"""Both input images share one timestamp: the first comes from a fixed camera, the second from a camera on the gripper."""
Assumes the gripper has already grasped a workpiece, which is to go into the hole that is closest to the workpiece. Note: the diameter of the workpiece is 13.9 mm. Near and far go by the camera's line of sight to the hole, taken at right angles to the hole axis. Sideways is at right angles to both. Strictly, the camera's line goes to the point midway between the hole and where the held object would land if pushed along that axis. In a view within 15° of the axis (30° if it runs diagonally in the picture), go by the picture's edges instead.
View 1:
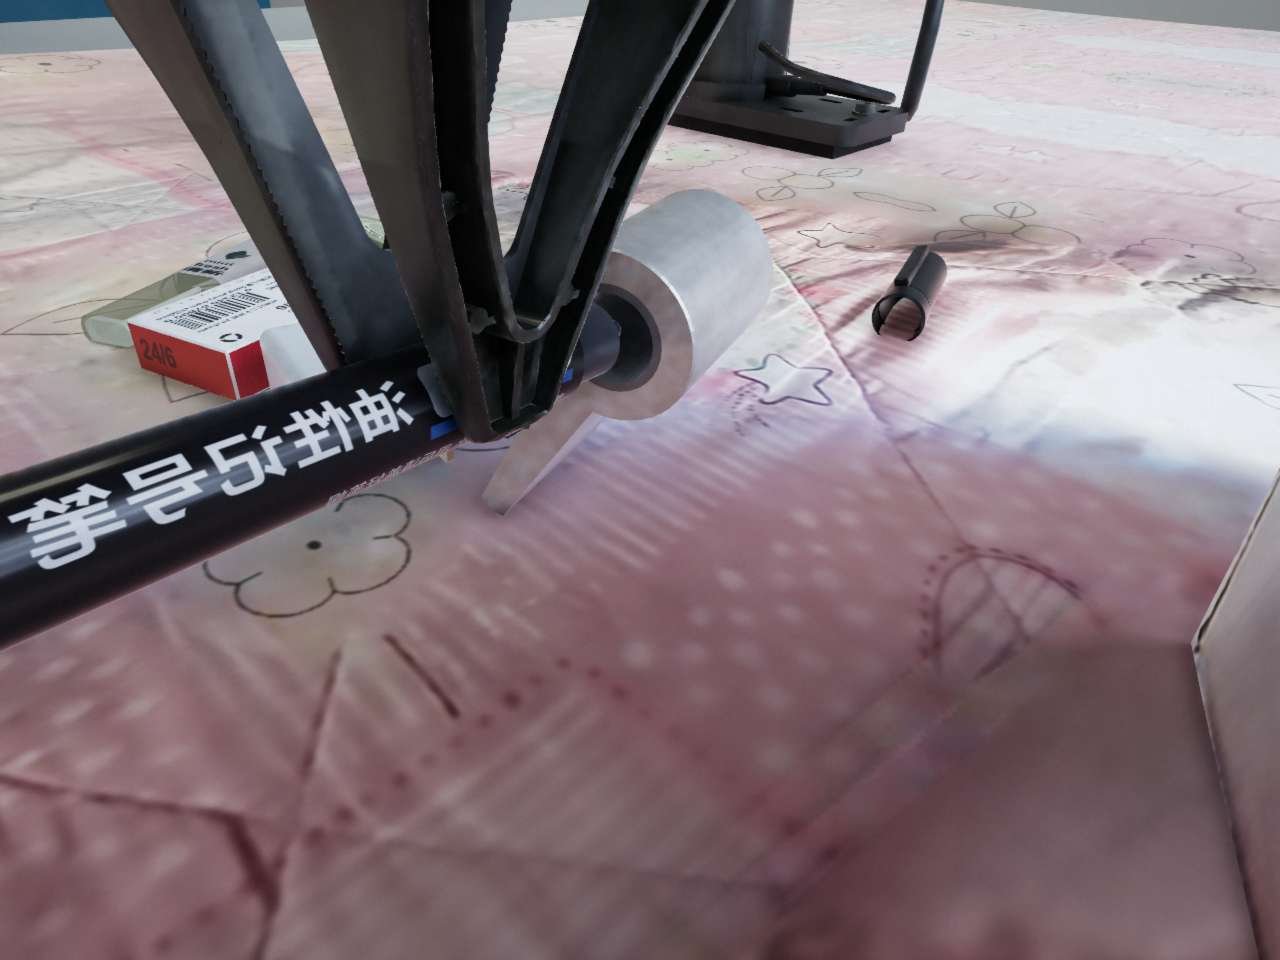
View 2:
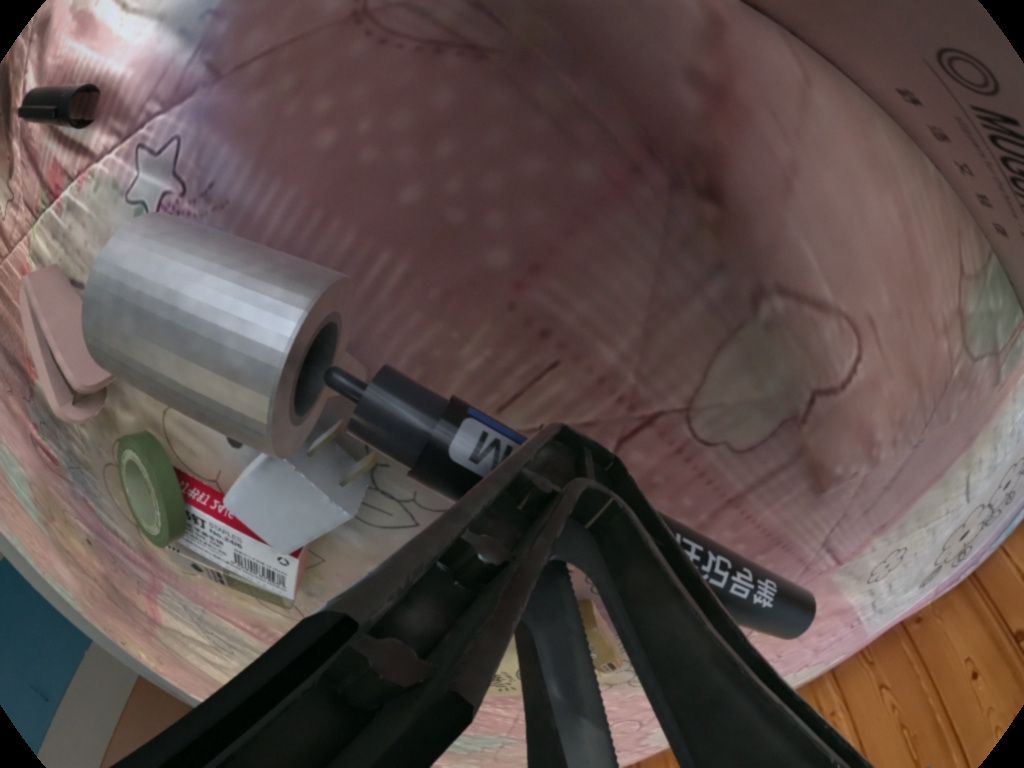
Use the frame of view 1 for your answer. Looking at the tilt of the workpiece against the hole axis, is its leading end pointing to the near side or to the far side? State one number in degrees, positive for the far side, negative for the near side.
-1
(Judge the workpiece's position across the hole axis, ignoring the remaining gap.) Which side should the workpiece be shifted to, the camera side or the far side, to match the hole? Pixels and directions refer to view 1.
The far side, 4.4 mm.
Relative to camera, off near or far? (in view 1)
Near
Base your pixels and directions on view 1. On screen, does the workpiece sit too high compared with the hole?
Yes
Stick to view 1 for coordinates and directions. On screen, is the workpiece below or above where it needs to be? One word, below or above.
above
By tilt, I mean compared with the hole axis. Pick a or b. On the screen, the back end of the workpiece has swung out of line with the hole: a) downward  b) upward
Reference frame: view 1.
b
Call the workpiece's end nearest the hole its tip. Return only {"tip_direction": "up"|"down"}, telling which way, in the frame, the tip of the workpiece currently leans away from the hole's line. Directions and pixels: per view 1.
{"tip_direction": "down"}
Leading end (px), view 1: (616, 327)
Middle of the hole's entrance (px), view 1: (609, 339)
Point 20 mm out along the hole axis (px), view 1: (548, 387)
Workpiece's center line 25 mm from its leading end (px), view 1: (516, 366)
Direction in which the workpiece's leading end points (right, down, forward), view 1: [0.54, -0.35, 0.76]
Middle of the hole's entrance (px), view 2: (316, 369)
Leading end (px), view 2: (325, 371)
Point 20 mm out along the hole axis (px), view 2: (433, 413)
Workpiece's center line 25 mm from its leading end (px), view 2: (470, 457)
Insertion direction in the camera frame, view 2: [-0.92, -0.35, -0.17]
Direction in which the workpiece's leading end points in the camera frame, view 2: [-0.85, -0.51, -0.13]
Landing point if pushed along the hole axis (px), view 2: (309, 365)
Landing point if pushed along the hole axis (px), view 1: (623, 322)
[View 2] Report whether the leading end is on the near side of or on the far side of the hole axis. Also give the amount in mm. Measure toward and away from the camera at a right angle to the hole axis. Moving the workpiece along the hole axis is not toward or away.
4.4 mm to the near side
